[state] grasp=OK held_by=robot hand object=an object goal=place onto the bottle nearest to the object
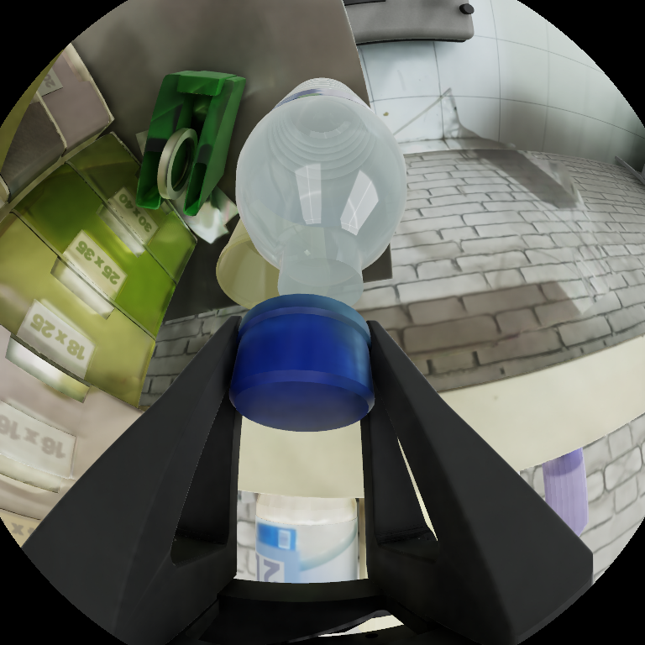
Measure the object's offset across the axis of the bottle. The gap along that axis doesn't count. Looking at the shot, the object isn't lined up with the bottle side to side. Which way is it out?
Left
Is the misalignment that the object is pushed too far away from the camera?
Yes
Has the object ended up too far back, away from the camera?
Yes
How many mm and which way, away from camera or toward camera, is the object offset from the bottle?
1.5 mm away from the camera.
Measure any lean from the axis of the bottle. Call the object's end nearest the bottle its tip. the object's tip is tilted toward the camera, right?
no
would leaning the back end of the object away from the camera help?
yes
